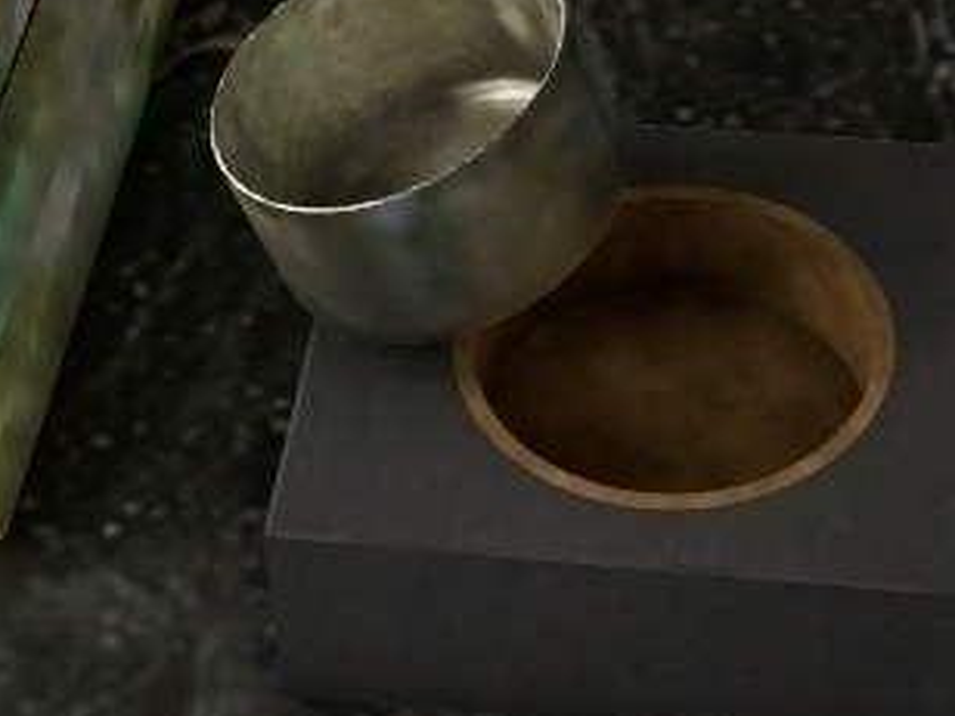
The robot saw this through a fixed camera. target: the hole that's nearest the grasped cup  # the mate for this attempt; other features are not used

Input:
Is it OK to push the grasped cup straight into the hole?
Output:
No. Swing the grasped cup's back end 18 deg right, pivoting on its leading end. Shift the grasped cup 24 mm right and 12 mm closer to the camera. Then slide it straight in.
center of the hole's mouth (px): [672, 340]
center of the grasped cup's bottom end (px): [462, 217]
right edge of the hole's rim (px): [875, 333]
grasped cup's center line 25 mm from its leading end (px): [380, 62]
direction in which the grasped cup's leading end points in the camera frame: [0.38, 0.61, 0.69]
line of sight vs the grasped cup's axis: 50 deg
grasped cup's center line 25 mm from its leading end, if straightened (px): [451, 55]
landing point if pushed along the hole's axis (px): [465, 269]
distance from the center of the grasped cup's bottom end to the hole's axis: 27 mm
